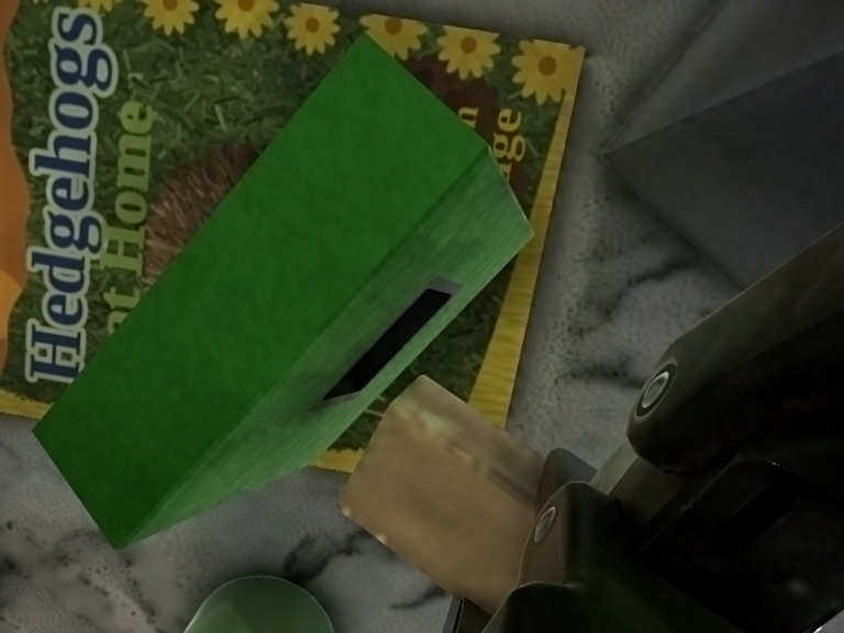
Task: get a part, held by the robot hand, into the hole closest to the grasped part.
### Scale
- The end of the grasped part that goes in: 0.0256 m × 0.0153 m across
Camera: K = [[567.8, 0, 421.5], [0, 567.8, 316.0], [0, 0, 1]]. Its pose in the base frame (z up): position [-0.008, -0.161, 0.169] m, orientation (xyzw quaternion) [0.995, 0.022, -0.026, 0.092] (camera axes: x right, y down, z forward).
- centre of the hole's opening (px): [390, 344]
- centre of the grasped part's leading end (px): [378, 438]
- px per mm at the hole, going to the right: 5.0
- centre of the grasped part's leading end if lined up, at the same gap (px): [433, 391]
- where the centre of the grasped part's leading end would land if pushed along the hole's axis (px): [334, 388]
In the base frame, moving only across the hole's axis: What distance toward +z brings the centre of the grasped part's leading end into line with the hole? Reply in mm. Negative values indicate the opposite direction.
-8.2
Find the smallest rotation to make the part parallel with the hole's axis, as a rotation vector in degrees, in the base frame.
[0, -6, -12]
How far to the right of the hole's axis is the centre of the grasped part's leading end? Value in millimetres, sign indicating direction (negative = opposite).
-13.6
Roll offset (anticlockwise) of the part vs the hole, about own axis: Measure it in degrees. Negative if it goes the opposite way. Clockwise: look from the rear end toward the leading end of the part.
15
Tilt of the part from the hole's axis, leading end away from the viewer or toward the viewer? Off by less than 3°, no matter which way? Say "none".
none
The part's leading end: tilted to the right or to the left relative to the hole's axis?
left
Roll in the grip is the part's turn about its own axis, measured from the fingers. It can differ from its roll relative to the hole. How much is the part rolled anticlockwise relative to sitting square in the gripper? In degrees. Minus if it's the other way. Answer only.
15
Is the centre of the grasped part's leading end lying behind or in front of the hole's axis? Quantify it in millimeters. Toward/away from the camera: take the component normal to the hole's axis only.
in front, 4.6 mm
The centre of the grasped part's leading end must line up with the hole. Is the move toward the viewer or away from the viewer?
away
